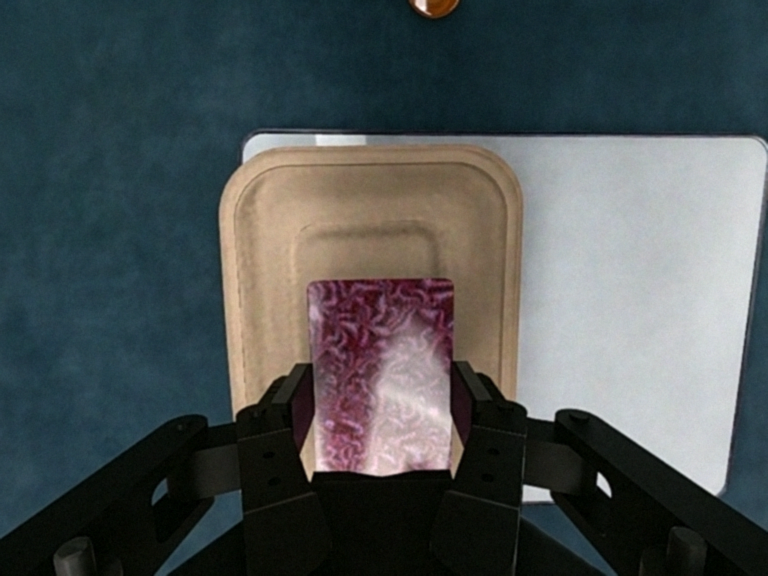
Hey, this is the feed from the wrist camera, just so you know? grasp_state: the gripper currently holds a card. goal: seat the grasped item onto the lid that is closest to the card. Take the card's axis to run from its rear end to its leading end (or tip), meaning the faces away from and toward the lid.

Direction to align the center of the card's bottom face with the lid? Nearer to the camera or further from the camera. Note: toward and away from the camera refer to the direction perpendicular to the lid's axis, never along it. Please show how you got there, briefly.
Leading end at [385, 384], lid at [371, 363]
Gap along the axis ≈ 23.4 mm
Pushed straight on, it lands at [385, 364]
Its miss has a component of 1.7 px further from the camera
Scale that way ≈ 2.03 px/mm
Offset = 1.7 / 2.03 = 0.8 mm
=> nearer
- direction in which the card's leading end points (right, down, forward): [-0.01, -0.18, 0.98]
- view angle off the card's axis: 25°
